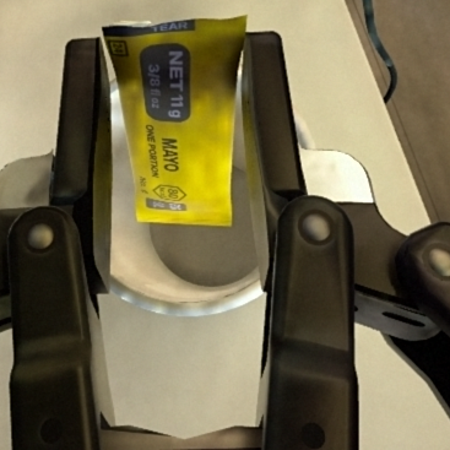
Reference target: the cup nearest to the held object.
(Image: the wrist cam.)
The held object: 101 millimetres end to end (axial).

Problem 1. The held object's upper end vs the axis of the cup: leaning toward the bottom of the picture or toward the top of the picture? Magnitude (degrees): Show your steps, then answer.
Leading end at (183, 223)
50 mm back along its center line: (180, 142)
If it were straight, that would be at (160, 192)
The difference has a component of 50.5 px toward the top of the picture
At about 3.92 px/mm, that's 50.5 / 3.92 = 12.9 mm
Its upper end leans asin(12.9 / 50) = 15° that way, so its leading end points toward the bottom of the picture
So: up, 15 degrees
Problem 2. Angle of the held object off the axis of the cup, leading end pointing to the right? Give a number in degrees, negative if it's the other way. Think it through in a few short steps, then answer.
Leading end at (183, 223)
50 mm back along its center line: (180, 142)
If it were straight, that would be at (160, 192)
The difference has a component of 19.7 px to the right
At about 3.94 px/mm, that's 19.7 / 3.94 = 5.0 mm
Its upper end leans asin(5.0 / 50) = 6° that way, so its leading end points to the left
So: -6
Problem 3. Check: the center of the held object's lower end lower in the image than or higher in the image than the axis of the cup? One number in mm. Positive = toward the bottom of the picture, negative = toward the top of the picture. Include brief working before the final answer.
Leading end at (183, 223), cup at (184, 175)
Gap along the axis ≈ 12.3 mm
Pushed straight in, it lands at (188, 228)
Its miss has a component of 53.5 px toward the bottom of the picture
Scale that way ≈ 3.01 px/mm
Offset = 53.5 / 3.01 = 17.8 mm
So: 17.8
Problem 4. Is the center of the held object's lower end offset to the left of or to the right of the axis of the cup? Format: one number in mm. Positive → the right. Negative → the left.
0.6
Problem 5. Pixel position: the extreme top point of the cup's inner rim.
(181, 62)
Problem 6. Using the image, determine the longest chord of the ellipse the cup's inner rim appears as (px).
243 px
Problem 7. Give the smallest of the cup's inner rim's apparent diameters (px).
238 px
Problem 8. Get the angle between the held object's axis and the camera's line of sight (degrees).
24 degrees
